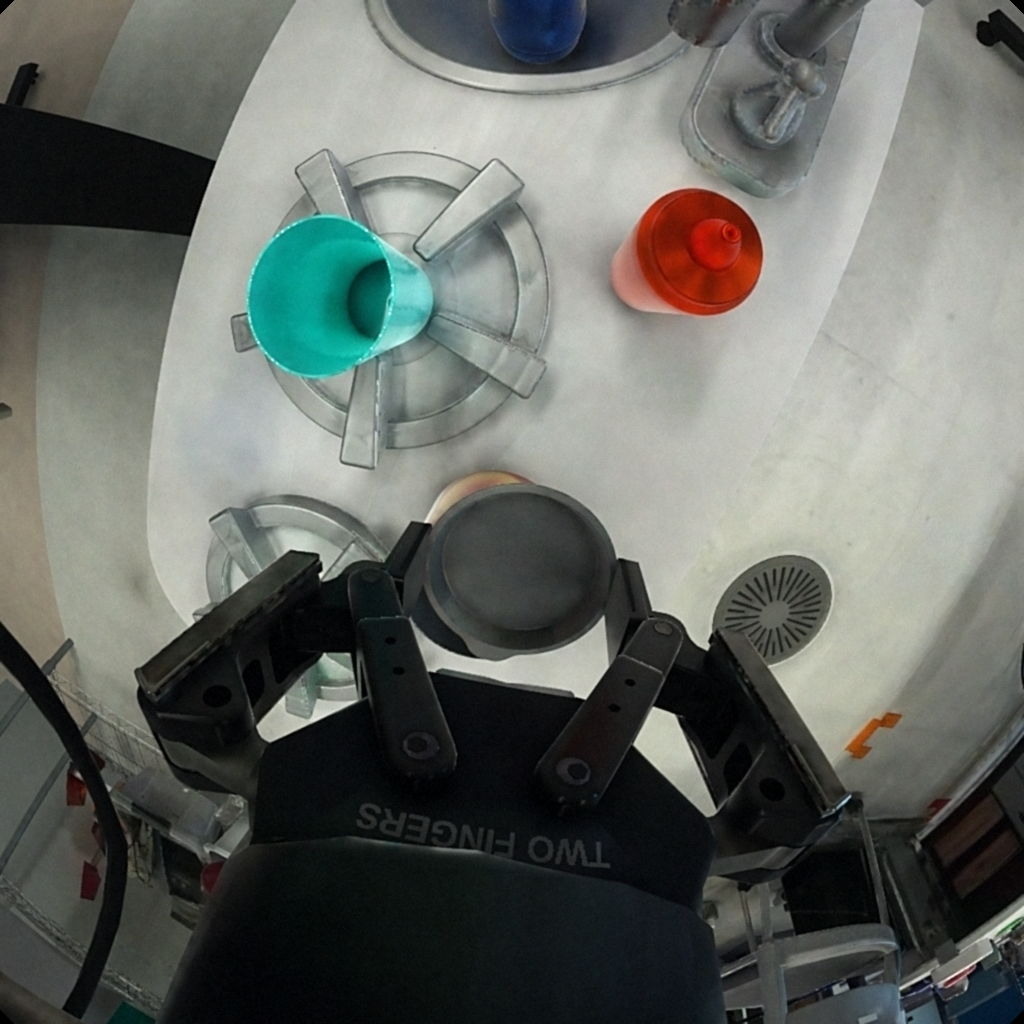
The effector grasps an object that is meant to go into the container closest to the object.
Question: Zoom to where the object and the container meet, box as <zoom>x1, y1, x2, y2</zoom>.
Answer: <zoom>340, 270, 720, 650</zoom>
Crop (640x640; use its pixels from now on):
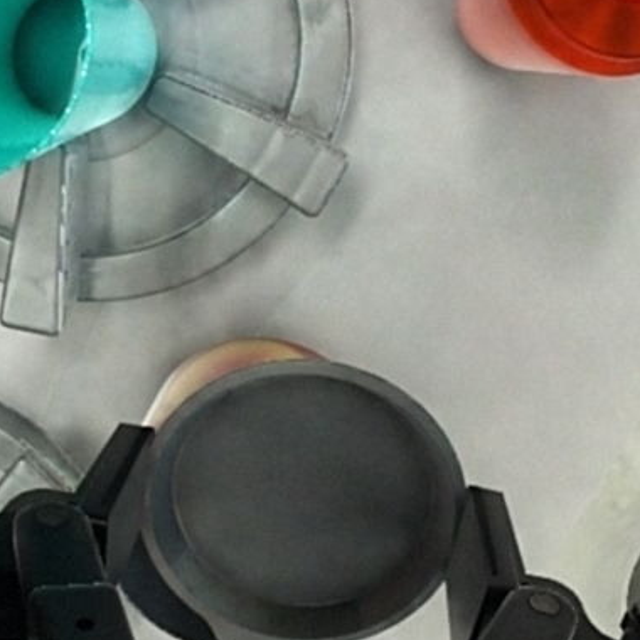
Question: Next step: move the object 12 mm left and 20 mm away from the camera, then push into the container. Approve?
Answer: Yes. It's already straight, so go ahead.
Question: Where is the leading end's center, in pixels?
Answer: (303,496)
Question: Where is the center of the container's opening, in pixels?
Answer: (234,548)
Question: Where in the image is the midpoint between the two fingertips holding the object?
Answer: (307,482)
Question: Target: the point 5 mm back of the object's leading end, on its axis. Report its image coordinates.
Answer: (302,508)
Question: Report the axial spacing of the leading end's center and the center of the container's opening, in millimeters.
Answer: 6 mm
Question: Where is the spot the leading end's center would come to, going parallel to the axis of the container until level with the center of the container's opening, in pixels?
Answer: (304,484)
